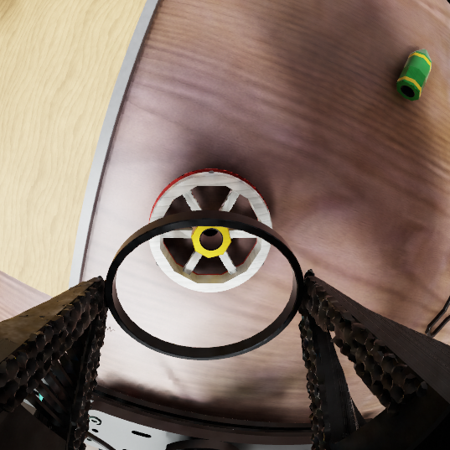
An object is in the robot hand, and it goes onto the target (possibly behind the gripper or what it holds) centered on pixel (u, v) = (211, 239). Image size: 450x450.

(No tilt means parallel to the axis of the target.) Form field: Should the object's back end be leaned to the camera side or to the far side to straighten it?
The back end should be leaned 14.9° to the camera side.
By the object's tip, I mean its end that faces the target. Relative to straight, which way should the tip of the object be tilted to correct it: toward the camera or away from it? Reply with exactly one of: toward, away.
away
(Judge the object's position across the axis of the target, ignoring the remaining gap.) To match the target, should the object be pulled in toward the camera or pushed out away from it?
Pulled in
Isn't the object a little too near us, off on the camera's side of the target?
No
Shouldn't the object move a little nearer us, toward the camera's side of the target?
Yes
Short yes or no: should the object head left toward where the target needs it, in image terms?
No
